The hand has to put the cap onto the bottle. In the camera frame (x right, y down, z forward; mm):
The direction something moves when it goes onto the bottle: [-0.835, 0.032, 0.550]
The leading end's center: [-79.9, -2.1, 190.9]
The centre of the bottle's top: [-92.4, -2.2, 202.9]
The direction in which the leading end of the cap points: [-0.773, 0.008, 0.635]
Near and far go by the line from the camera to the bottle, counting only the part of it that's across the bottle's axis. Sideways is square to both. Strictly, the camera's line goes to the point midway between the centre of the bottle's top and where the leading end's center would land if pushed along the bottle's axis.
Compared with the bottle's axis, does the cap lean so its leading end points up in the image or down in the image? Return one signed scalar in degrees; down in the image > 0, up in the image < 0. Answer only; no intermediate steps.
-1

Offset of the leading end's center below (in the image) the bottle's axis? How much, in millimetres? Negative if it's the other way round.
0.5

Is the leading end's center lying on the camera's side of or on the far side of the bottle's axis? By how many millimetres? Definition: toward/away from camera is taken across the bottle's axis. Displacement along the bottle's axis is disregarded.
3.2 mm to the camera's side

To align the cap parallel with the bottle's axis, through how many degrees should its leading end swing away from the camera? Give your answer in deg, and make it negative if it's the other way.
-6
